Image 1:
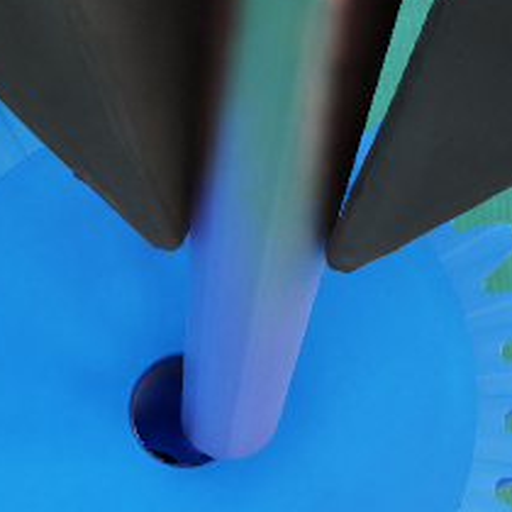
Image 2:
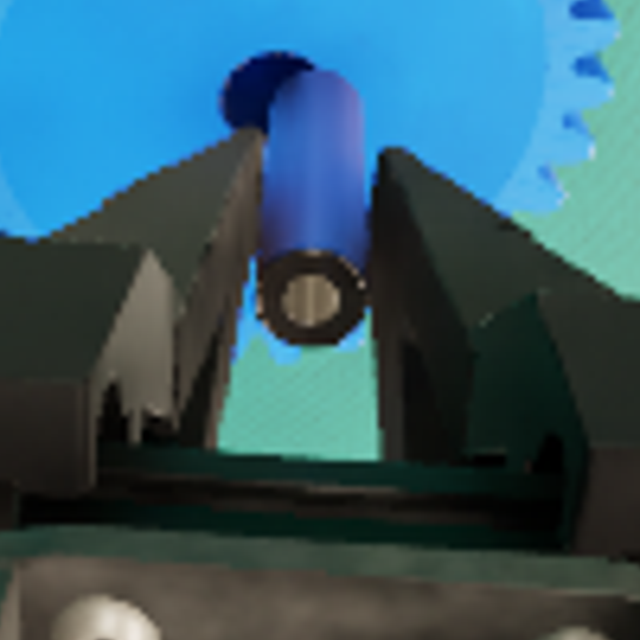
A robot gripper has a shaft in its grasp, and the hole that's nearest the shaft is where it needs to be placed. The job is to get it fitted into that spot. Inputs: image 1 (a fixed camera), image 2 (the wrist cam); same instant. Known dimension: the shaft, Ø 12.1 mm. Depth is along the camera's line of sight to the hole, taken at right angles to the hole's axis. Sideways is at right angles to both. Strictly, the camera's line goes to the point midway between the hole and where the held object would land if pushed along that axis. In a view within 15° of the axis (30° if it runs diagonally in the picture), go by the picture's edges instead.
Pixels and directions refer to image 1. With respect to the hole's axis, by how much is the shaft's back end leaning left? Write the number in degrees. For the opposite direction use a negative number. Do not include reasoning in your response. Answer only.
12

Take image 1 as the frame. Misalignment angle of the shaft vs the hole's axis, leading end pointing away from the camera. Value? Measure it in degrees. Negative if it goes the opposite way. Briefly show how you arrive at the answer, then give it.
Leading end at [229, 417]
30 mm back along its center line: [261, 227]
If it were straight, that would be at [303, 306]
The difference has a component of 54.9 px away from the camera
At about 11.99 px/mm, that's 54.9 / 11.99 = 4.6 mm
Its back end leans asin(4.6 / 30) = 9° that way, so its leading end points towards the camera
Final answer: -9

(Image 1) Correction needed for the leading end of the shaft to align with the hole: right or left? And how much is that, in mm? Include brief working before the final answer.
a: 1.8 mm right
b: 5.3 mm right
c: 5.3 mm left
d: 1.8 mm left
Leading end at [229, 417], hole at [185, 410]
Gap along the axis ≈ 3.0 mm
Pushed straight in, it lands at [224, 424]
Its miss has a component of 40.7 px right
Scale that way ≈ 7.63 px/mm
Offset = 40.7 / 7.63 = 5.3 mm
Final answer: c
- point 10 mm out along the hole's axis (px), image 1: [198, 382]
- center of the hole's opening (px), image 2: [273, 99]
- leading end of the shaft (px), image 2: [316, 110]
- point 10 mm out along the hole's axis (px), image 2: [284, 140]
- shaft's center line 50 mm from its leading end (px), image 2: [311, 285]
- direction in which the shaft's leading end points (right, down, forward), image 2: [0.05, -0.45, 0.89]
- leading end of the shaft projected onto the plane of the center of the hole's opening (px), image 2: [313, 98]

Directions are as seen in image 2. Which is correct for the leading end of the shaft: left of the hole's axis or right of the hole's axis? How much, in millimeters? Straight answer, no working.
right, 5.2 mm

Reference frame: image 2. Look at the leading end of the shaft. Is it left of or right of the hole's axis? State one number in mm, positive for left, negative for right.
-5.2
